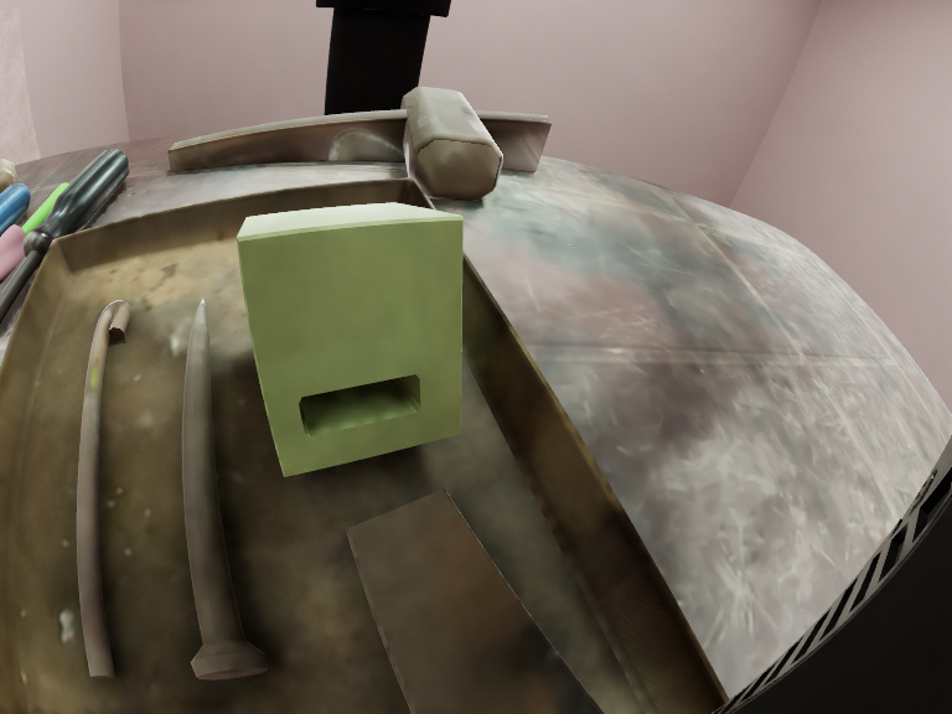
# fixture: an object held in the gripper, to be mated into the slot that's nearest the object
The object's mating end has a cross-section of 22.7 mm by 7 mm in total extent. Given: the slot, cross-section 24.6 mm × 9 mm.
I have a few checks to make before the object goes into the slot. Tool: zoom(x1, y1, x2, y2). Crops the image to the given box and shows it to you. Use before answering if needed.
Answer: zoom(160, 204, 670, 714)
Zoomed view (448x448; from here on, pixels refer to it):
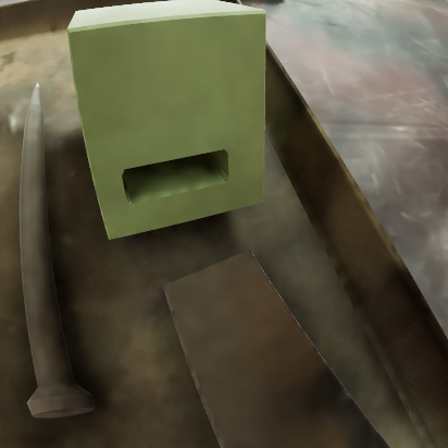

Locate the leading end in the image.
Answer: [209, 273]

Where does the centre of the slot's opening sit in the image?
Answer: [177, 176]

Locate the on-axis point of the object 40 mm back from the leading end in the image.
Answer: [285, 424]

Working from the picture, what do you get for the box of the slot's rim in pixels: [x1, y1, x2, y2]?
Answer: [120, 148, 229, 204]

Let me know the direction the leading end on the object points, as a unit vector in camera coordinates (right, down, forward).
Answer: [-0.43, -0.40, 0.81]

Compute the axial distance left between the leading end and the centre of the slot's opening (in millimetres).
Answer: 11.2 mm

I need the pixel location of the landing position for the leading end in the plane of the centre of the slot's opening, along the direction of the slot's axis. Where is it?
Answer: [194, 244]

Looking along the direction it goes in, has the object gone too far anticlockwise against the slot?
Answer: Yes

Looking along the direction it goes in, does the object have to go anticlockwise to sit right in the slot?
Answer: No

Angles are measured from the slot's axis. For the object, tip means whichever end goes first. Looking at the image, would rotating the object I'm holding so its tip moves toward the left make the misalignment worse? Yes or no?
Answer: No

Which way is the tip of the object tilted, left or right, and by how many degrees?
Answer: Right, 2 degrees

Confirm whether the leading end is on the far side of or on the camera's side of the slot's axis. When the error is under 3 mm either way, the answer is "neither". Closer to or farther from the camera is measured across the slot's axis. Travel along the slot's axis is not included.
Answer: far side

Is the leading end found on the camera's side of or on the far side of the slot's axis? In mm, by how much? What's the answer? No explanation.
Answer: far side, 20.6 mm
